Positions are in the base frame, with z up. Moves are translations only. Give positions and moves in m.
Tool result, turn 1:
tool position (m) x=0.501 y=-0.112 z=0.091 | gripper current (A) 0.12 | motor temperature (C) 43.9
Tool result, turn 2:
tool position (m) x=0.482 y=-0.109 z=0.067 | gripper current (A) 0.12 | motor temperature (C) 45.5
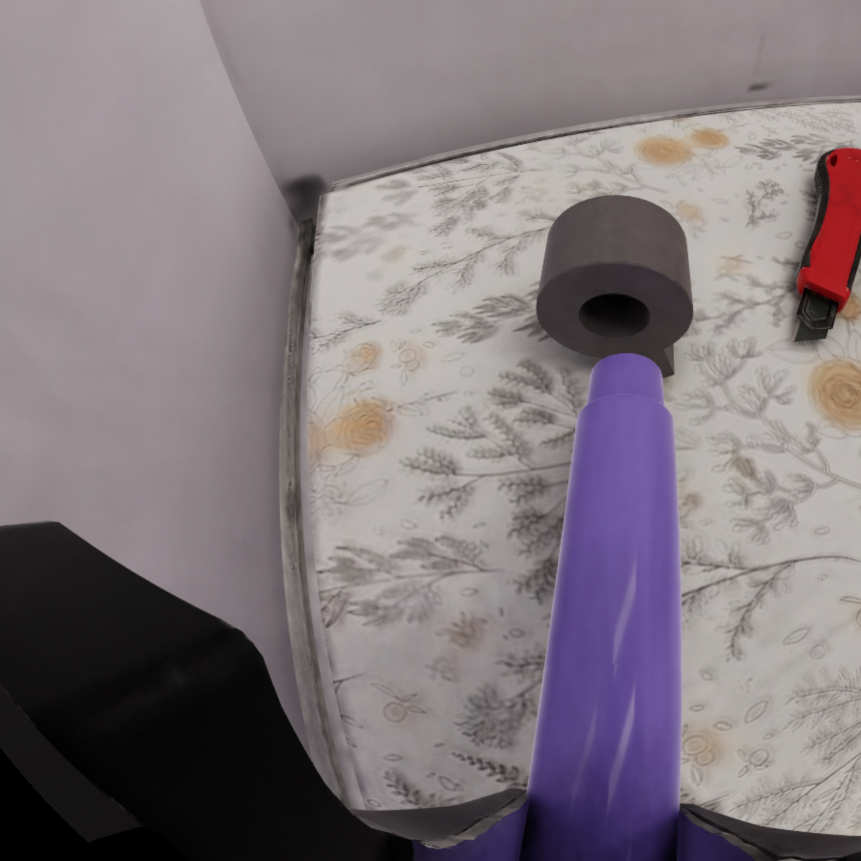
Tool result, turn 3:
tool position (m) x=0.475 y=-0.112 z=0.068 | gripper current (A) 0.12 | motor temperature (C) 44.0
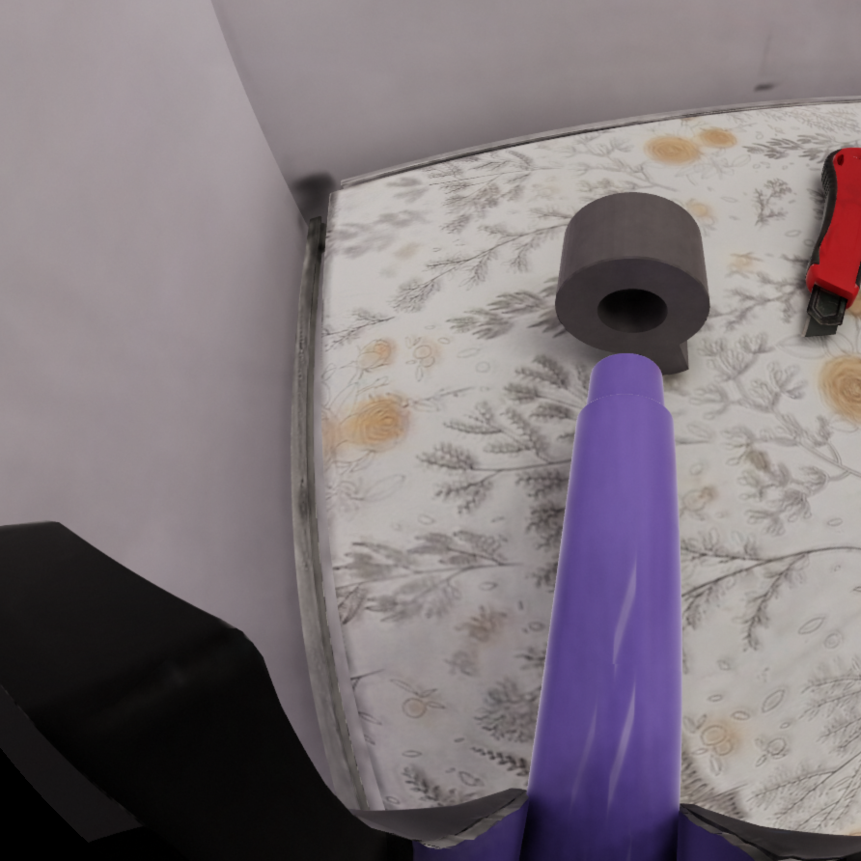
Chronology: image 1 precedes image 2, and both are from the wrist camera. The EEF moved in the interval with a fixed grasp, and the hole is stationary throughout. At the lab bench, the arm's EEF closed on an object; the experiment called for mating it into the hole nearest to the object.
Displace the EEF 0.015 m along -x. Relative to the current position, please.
x=-0.015 y=0.000 z=0.000
